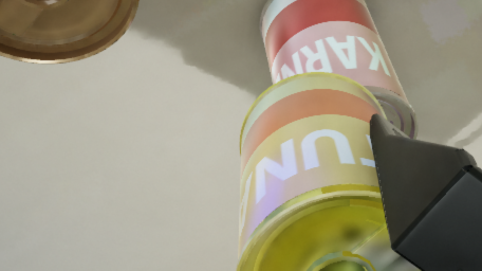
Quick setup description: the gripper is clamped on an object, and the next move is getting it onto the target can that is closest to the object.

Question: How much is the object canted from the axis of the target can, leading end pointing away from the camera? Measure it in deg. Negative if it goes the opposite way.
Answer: +21
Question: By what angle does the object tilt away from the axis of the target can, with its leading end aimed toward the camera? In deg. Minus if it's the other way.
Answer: -21
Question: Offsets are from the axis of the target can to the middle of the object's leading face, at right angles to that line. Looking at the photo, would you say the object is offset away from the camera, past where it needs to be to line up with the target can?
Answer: No
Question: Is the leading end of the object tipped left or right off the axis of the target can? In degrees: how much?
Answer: right, 1°
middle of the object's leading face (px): (315, 141)
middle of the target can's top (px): (353, 142)
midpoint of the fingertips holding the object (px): (350, 208)
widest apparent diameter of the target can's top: 136 px
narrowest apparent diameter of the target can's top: 88 px
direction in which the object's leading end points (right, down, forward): [-0.10, -0.37, 0.92]
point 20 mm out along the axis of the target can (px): (366, 182)
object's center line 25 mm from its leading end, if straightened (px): (329, 196)
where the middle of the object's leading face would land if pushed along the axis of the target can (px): (308, 117)
